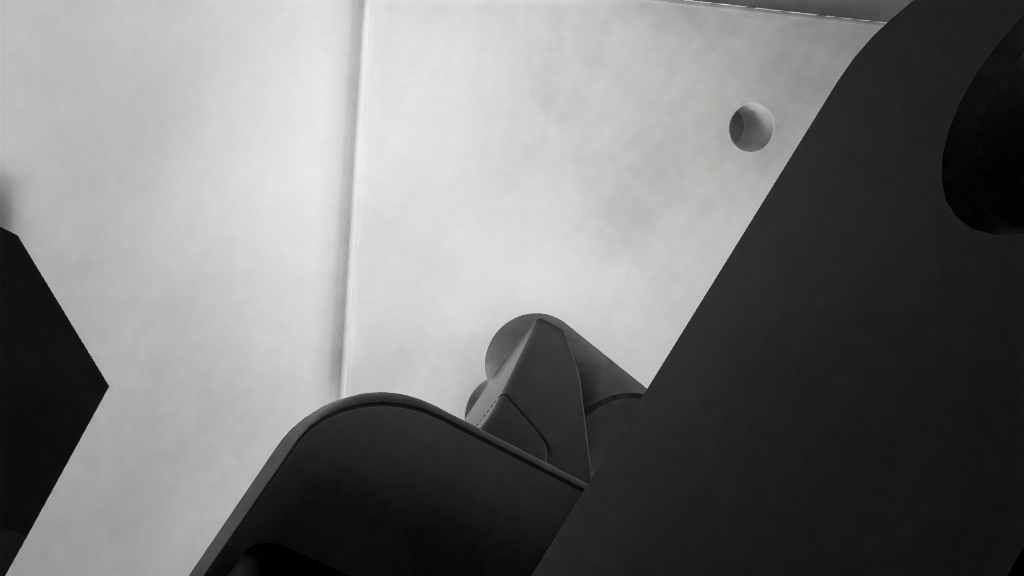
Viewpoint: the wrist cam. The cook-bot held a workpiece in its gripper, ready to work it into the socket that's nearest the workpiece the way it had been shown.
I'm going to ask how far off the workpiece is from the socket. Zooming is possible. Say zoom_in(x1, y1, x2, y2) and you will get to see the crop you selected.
zoom_in(370, 120, 800, 550)
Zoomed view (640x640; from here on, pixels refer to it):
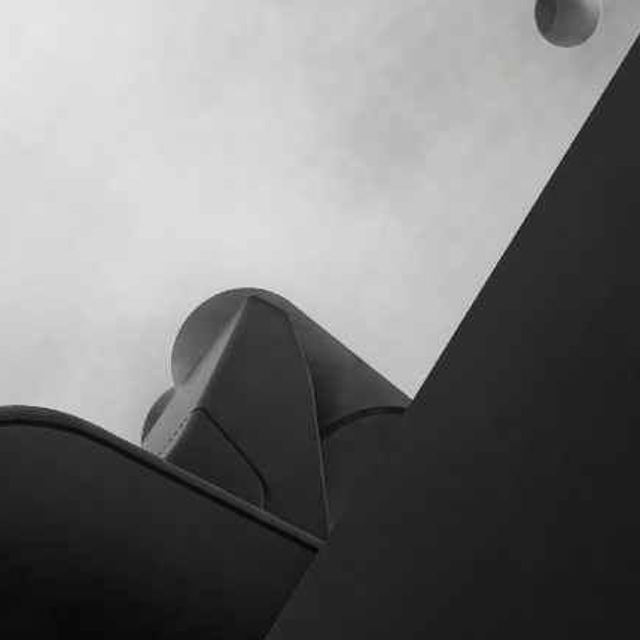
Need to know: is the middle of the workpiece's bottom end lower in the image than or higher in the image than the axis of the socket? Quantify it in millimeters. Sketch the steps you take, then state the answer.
Leading end at [243, 359], socket at [206, 439]
Gap along the axis ≈ 33.0 mm
Pushed straight in, it lands at [184, 303]
Its miss has a component of 136.7 px toward the top of the picture
Scale that way ≈ 7.6 px/mm
Offset = 136.7 / 7.6 = 18.0 mm
=> 18.0 mm higher
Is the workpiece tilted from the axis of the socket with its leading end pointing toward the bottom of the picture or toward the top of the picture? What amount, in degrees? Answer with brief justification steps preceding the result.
Leading end at [243, 359]
30 mm back along its center line: [317, 438]
If it were straight, that would be at [318, 431]
The difference has a component of 6.1 px toward the bottom of the picture
At about 10.74 px/mm, that's 6.1 / 10.74 = 0.6 mm
Its rear end leans asin(0.6 / 30) = 1° that way, so its leading end points toward the top of the picture
=> 1° up
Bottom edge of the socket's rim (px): [206, 502]
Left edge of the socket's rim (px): [141, 442]
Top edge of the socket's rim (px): [206, 375]
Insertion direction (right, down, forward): [-0.21, -0.15, 0.97]
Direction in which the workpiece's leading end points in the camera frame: [-0.21, -0.17, 0.96]
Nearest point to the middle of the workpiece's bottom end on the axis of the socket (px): [267, 518]
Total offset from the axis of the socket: 18.2 mm
